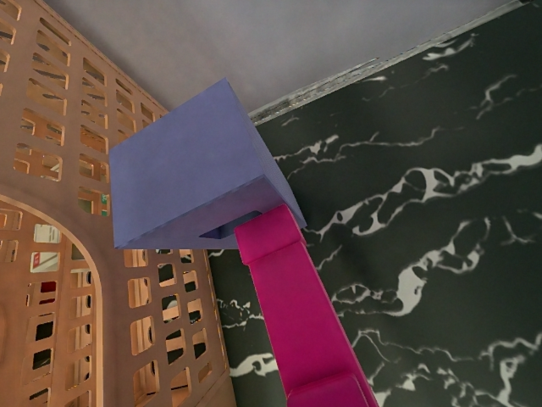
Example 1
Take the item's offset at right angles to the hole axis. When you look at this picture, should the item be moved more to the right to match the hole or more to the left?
left
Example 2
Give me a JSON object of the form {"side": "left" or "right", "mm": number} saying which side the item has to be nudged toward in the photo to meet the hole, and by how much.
{"side": "left", "mm": 12}
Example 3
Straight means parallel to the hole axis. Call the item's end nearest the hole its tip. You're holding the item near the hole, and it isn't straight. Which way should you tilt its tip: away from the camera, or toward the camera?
toward
